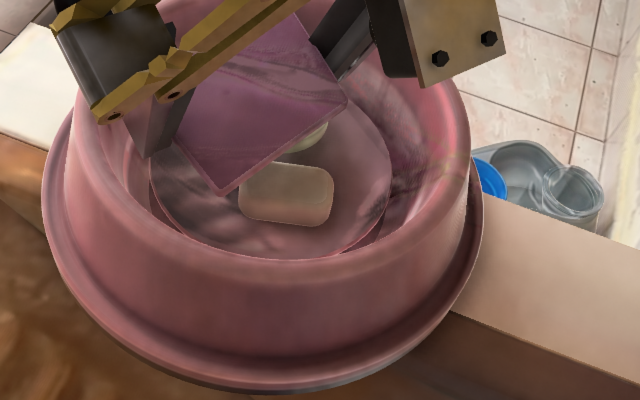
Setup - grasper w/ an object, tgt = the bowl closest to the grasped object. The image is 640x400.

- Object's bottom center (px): (248, 92)
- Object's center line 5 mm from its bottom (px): (249, 84)
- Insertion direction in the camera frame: [-0.13, 0.56, 0.82]
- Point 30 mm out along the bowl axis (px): (284, 52)
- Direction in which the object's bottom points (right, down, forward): [-0.13, 0.57, 0.82]
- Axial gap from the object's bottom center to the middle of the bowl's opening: 2 mm
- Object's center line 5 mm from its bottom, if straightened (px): (249, 84)
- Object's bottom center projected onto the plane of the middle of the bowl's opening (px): (248, 95)

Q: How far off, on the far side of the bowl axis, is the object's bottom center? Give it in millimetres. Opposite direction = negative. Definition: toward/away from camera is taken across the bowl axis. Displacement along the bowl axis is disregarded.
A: 3

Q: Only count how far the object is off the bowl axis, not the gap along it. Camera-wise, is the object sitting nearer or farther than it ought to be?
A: farther
